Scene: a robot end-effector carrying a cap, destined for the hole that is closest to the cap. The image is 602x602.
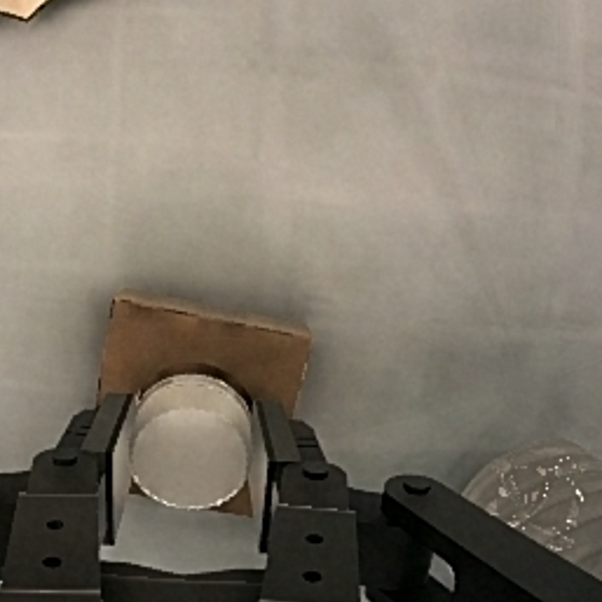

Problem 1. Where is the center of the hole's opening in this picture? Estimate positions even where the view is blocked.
(194, 422)
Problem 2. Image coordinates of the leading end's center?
(192, 431)
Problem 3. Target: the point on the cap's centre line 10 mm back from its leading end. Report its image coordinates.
(191, 447)
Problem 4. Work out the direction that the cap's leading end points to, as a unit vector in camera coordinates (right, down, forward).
[-0.01, -0.15, 0.99]
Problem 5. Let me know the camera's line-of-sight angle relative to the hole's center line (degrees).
21
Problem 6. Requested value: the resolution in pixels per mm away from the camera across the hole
3.4
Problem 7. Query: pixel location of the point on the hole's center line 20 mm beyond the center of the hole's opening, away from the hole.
(188, 450)
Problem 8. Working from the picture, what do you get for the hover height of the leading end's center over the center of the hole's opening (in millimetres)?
10.9
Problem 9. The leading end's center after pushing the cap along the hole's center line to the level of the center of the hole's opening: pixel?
(195, 416)
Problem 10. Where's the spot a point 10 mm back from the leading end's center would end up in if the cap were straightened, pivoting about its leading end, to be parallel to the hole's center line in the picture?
(189, 446)
